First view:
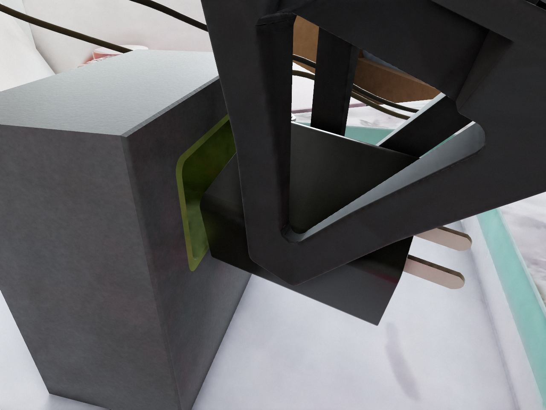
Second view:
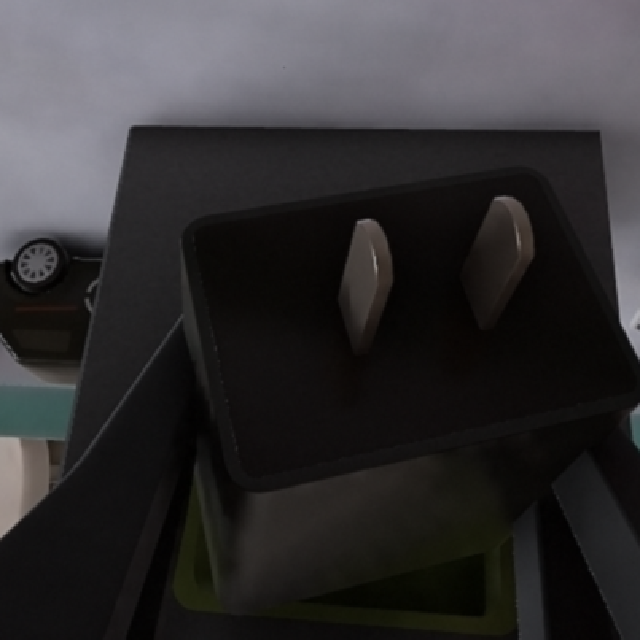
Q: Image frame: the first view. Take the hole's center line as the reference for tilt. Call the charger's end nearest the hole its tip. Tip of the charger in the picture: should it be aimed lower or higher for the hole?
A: lower
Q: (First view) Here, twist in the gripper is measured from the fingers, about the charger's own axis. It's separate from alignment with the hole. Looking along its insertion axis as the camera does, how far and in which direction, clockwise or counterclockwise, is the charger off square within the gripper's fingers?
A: It's 19° counterclockwise off square in the fingers.
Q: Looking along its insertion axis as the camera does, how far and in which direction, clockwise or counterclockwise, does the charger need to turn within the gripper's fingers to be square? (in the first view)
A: It needs to turn 19° clockwise in the fingers.
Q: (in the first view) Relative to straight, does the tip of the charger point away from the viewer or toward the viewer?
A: away
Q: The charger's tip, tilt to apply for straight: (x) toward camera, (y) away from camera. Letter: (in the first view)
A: x
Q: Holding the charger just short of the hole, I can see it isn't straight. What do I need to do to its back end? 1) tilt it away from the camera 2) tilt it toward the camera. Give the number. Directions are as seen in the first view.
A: 1
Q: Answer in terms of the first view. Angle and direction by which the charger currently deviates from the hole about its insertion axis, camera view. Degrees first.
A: 19° counterclockwise
